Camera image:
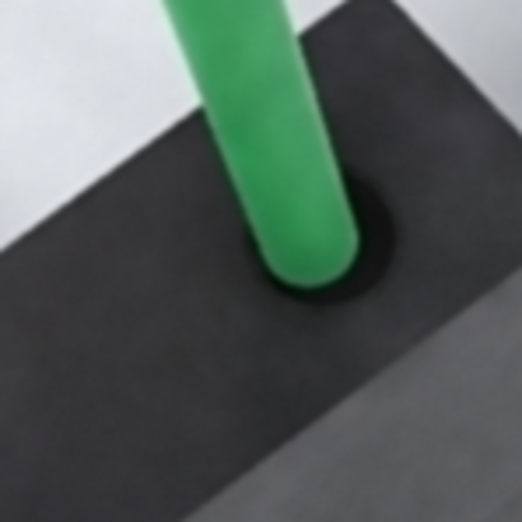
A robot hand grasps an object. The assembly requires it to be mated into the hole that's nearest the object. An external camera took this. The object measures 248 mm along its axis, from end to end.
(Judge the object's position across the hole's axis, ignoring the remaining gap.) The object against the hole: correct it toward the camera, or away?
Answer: away
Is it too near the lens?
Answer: Yes
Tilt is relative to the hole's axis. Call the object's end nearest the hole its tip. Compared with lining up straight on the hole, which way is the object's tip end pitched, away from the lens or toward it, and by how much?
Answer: Toward the lens, 3°
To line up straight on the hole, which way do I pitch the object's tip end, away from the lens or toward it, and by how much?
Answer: Away from the lens, 3°
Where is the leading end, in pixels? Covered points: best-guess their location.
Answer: (309, 242)
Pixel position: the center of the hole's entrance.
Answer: (323, 237)
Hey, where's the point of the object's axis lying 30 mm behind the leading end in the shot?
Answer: (240, 44)
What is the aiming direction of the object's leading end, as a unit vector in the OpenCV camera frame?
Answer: [0.24, 0.50, 0.83]
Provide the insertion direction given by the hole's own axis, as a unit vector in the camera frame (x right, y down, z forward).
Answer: [0.24, 0.45, 0.86]
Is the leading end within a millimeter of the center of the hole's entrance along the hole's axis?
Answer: No
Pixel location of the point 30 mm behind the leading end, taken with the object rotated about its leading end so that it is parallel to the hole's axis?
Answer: (244, 67)
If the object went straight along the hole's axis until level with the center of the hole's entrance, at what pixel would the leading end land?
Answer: (314, 256)
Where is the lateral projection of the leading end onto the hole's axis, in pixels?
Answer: (318, 222)
